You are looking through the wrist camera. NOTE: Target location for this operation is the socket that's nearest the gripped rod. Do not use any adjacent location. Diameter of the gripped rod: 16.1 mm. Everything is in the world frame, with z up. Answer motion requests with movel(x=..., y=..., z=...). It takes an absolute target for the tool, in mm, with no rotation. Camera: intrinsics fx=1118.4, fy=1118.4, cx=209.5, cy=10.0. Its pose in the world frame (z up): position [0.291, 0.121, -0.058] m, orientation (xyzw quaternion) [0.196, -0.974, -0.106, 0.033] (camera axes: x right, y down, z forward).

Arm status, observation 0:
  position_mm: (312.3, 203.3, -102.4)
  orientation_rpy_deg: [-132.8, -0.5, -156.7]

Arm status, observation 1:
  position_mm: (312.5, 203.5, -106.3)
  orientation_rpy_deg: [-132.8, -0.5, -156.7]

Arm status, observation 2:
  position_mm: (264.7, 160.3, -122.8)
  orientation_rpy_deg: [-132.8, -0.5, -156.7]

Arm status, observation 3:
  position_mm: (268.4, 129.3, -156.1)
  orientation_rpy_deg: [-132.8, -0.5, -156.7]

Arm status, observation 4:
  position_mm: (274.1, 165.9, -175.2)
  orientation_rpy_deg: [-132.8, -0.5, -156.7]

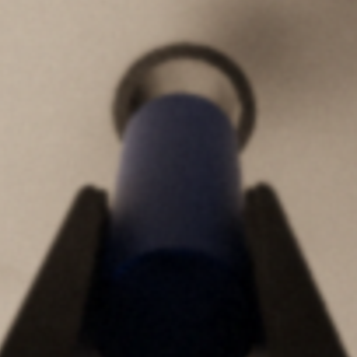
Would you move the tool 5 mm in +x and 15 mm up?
movel(x=279.1, y=165.9, z=-160.2)

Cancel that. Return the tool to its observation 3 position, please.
movel(x=268.4, y=129.3, z=-156.1)

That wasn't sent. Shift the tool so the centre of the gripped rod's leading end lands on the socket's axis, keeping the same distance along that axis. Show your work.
Now at (274.1, 165.9, -175.2)
Move by (-0.6, -0.2, 0.0)
x: 274.1 - 0.6 = 273.5
y: 165.9 - 0.2 = 165.7
z: -175.2 + 0.0 = -175.2
=> movel(x=273.5, y=165.7, z=-175.2)
